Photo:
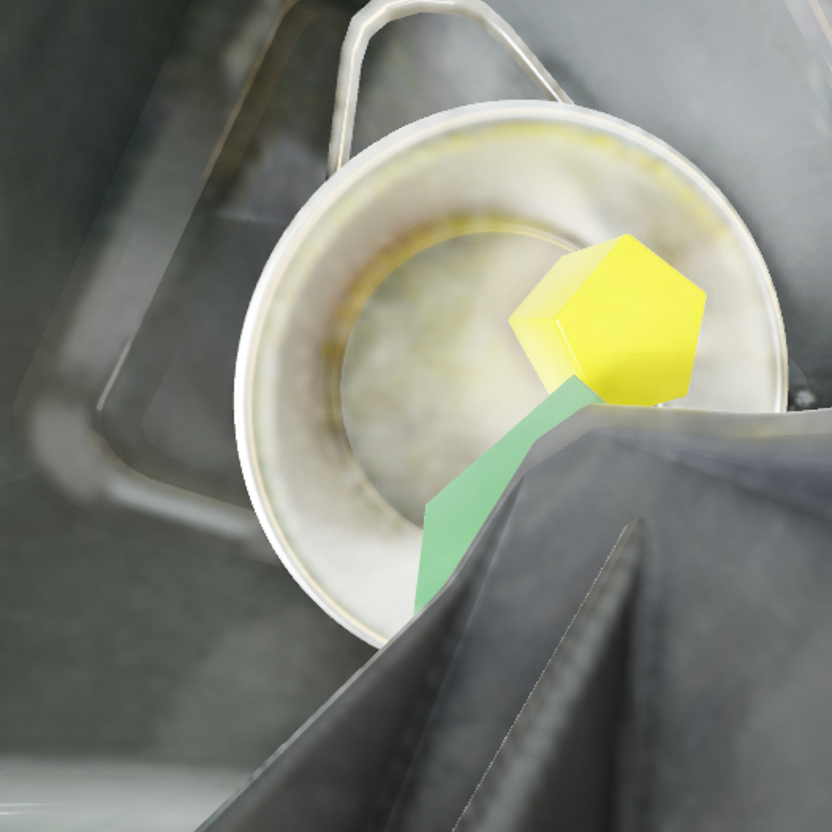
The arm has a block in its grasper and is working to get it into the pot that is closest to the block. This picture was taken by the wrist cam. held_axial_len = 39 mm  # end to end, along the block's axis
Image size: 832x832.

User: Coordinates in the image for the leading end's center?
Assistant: [542, 482]
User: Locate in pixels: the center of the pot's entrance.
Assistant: [585, 448]
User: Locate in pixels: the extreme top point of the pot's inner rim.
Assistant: [578, 123]
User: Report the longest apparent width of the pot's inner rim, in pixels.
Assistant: 556 px
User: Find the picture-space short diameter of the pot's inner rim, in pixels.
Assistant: 518 px
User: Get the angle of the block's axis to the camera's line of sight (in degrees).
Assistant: 26°
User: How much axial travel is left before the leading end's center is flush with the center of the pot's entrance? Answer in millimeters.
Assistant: 4.2 mm
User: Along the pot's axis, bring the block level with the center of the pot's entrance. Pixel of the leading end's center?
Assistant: [536, 476]
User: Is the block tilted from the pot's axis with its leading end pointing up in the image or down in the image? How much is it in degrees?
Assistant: Up, 5°
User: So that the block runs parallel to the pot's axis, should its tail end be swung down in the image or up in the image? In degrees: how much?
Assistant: Up, 5°
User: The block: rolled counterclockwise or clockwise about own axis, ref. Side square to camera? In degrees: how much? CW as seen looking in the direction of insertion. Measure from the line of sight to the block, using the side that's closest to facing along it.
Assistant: Counterclockwise, 19°
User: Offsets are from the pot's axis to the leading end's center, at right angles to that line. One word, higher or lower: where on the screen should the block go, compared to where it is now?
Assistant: higher
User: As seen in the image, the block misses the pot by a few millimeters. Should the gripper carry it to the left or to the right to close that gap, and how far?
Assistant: To the right, 11.4 mm
